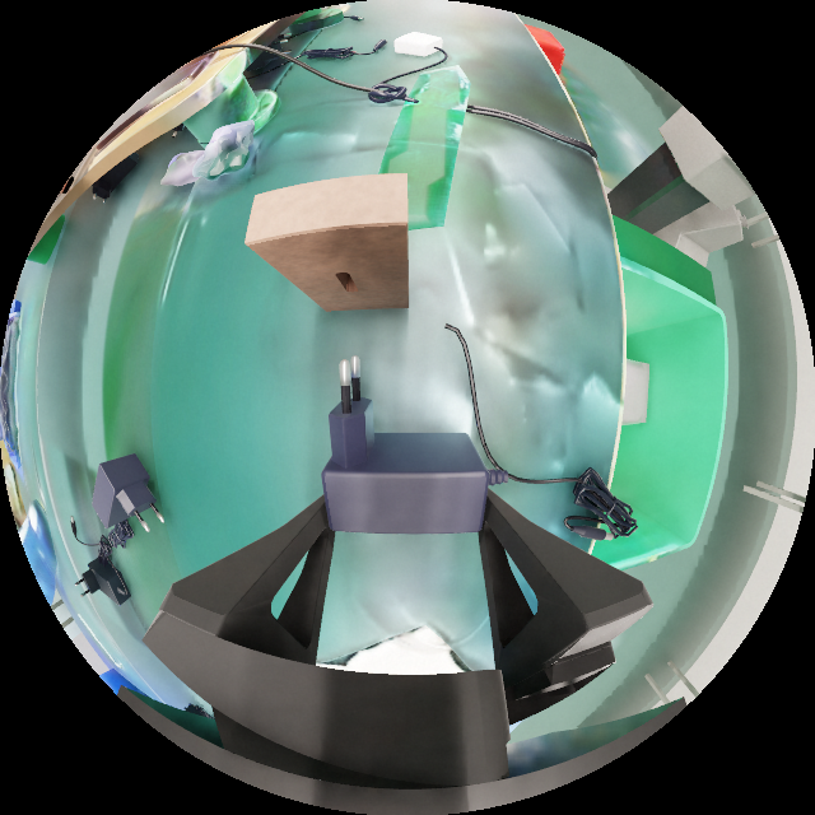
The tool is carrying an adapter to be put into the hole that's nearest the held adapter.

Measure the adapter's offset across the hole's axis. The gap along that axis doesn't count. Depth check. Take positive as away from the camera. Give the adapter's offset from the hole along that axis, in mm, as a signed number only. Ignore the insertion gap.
-4.6
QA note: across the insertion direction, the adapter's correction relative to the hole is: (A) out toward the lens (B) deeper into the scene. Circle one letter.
B
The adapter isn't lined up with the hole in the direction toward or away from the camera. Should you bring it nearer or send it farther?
Farther
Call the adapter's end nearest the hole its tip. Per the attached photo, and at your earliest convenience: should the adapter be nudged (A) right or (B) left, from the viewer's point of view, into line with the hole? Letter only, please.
B
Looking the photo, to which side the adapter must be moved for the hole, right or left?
Left
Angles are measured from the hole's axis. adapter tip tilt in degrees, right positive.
-2
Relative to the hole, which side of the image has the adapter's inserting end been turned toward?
Left
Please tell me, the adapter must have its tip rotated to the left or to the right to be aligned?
To the right.
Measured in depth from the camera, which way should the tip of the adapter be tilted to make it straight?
Away from the camera
